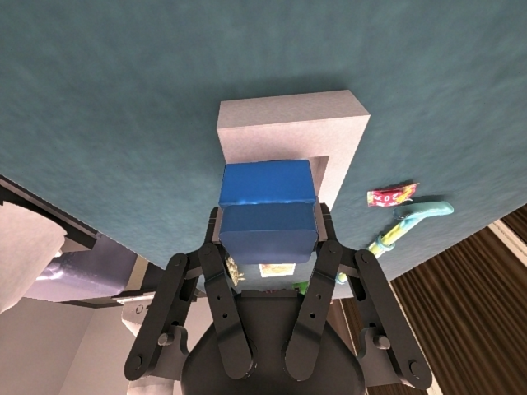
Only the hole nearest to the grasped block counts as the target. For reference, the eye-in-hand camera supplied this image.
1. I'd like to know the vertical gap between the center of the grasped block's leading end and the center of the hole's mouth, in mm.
4.7 mm
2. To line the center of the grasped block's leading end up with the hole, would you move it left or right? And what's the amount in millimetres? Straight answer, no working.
Right, 14.4 mm
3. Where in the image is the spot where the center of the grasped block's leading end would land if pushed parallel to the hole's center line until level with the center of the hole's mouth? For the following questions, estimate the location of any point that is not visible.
(268, 184)
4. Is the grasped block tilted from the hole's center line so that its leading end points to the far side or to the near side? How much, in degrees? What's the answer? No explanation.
0 degrees
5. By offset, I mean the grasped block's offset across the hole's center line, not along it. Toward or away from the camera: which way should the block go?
Away from the camera
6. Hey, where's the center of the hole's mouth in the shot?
(284, 187)
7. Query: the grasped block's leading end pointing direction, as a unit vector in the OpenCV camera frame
[0.01, -0.80, 0.61]
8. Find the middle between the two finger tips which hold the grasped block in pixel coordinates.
(268, 205)
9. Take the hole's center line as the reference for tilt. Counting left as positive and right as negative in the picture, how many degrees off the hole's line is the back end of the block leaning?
5°
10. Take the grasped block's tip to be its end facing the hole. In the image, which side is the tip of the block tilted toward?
Right
